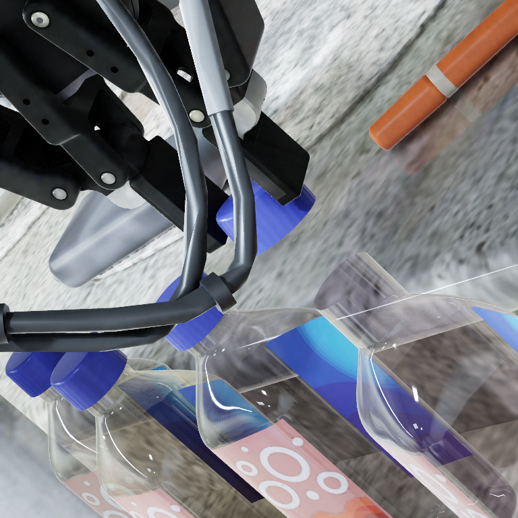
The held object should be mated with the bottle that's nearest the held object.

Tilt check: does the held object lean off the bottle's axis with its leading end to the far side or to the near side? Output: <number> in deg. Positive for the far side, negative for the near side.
-5
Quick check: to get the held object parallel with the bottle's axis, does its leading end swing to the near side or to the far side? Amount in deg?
5 degrees to the far side
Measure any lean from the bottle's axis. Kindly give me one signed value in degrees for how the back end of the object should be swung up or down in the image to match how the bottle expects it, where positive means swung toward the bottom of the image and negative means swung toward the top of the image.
+5°
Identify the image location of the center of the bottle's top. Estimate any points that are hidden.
[341, 280]
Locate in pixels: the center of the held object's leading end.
[280, 226]
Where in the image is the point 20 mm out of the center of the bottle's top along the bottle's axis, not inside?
[300, 242]
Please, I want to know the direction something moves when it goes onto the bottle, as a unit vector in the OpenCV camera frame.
[0.70, 0.65, 0.31]
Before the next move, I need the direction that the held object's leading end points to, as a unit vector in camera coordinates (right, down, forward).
[0.65, 0.73, 0.22]
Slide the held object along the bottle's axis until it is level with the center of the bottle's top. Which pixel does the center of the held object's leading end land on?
[340, 282]
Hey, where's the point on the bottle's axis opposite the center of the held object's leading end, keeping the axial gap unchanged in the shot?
[282, 224]
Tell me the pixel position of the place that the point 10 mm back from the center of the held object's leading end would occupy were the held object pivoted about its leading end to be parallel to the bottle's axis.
[259, 206]
